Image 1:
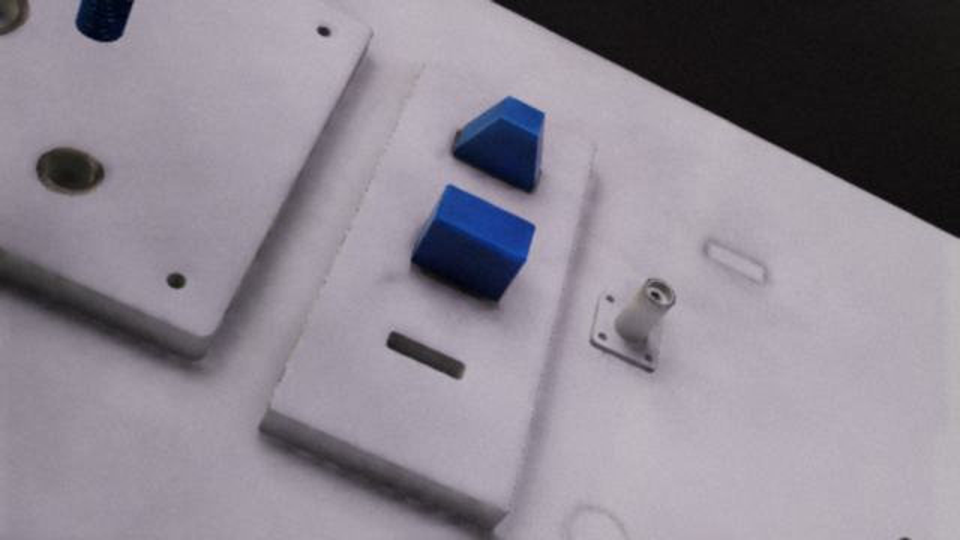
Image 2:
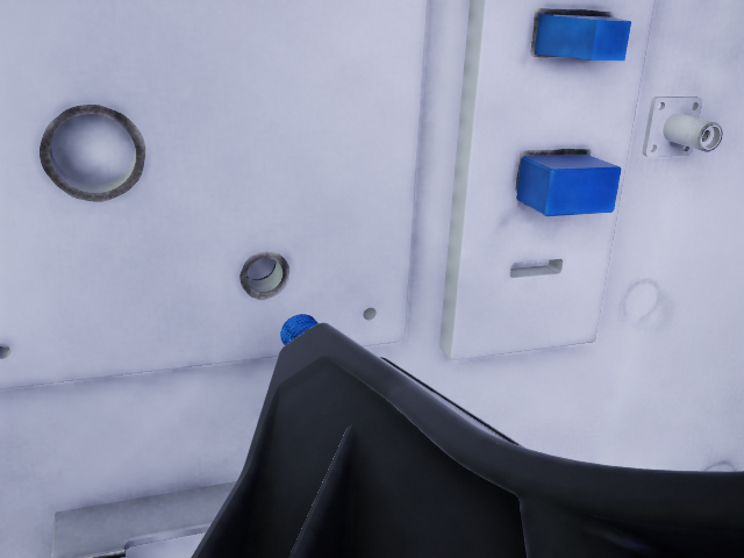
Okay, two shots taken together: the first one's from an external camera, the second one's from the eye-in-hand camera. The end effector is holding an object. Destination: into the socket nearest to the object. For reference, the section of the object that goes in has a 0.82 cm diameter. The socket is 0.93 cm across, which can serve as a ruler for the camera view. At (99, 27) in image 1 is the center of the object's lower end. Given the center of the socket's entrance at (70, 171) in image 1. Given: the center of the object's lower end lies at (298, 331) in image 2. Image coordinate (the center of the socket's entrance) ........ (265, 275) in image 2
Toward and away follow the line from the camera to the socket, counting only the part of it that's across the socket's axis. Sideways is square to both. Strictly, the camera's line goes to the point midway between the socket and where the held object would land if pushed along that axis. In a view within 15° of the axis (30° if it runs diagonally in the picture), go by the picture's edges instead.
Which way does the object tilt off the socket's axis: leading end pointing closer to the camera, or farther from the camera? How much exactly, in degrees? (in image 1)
2 degrees closer

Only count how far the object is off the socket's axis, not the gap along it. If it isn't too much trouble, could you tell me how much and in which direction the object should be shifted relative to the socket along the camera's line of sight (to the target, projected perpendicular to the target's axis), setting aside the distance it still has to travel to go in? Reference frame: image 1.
1.8 mm toward the camera

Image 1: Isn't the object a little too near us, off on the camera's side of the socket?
No

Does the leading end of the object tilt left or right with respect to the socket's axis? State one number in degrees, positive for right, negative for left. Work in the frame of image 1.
-5

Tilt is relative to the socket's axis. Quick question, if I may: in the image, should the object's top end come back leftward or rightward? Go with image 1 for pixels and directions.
It should come back 5° leftward.
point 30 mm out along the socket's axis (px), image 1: (91, 60)
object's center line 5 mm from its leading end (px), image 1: (106, 5)
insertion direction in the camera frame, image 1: [-0.38, 0.60, 0.70]
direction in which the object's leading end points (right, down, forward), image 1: [-0.46, 0.60, 0.65]
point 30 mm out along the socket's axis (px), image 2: (293, 325)
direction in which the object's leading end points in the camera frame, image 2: [-0.40, -0.30, 0.87]
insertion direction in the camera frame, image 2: [-0.33, -0.36, 0.87]
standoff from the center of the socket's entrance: 36.5 mm
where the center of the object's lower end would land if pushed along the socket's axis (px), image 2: (263, 269)
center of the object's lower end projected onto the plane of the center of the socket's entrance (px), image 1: (72, 164)
